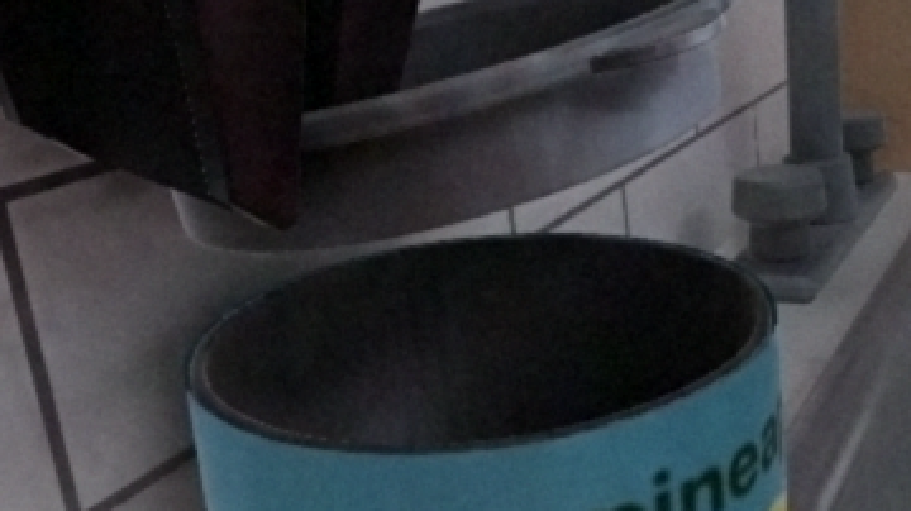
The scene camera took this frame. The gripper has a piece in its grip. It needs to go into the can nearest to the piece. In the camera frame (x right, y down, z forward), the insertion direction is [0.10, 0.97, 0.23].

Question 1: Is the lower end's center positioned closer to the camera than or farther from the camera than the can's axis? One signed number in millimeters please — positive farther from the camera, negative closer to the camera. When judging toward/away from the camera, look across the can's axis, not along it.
+3

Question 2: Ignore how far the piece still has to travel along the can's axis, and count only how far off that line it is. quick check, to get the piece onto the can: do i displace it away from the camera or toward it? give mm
toward the camera, 3 mm

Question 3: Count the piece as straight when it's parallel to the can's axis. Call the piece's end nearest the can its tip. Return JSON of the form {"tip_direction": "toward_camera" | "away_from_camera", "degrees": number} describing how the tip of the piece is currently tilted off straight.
{"tip_direction": "away_from_camera", "degrees": 2}

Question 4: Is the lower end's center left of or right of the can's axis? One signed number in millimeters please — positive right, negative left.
-1

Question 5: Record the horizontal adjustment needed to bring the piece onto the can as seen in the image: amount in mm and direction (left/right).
1 mm right

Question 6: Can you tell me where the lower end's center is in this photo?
[452, 146]

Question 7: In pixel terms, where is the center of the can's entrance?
[480, 315]

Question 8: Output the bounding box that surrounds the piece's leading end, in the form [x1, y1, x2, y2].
[187, 69, 721, 255]

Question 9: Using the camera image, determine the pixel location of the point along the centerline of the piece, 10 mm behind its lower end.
[428, 58]

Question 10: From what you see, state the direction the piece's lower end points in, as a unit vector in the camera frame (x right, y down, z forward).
[0.24, 0.93, 0.27]

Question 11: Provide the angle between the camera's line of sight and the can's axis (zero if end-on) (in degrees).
70

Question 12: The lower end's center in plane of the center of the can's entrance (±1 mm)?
No

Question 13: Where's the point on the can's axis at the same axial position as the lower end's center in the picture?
[462, 150]

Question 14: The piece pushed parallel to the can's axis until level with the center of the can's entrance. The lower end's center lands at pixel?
[470, 307]

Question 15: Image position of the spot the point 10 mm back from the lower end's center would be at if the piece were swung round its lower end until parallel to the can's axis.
[442, 55]
